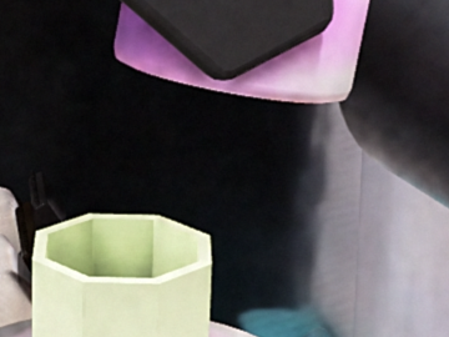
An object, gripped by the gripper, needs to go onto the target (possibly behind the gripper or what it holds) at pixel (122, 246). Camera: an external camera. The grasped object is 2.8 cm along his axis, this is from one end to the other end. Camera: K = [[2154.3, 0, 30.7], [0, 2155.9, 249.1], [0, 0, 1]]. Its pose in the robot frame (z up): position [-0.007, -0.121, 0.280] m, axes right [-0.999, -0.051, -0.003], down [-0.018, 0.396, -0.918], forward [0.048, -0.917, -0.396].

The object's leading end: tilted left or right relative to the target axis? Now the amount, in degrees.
Left, 9°
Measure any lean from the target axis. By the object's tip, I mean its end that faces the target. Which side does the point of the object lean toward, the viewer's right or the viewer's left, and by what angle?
The viewer's left, 9°
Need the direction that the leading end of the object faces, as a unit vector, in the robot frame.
[0.16, 0.19, -0.97]
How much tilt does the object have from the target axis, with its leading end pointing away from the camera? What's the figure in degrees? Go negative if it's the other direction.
-12
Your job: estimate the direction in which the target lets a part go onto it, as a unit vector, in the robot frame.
[0.00, 0.00, -1.00]
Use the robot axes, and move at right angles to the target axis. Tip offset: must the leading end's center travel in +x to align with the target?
Yes
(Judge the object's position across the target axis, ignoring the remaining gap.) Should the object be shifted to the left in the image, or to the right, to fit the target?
It should be shifted to the left.
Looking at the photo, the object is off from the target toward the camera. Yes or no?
No
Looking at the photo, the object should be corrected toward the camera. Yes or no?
Yes
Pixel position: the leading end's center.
(229,79)
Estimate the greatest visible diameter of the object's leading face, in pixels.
240 px
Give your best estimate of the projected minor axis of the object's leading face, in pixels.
29 px
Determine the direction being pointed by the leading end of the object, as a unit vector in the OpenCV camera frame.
[-0.17, 0.96, 0.21]
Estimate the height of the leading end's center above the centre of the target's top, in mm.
20.5 mm
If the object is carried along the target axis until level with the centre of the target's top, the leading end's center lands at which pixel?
(224,243)
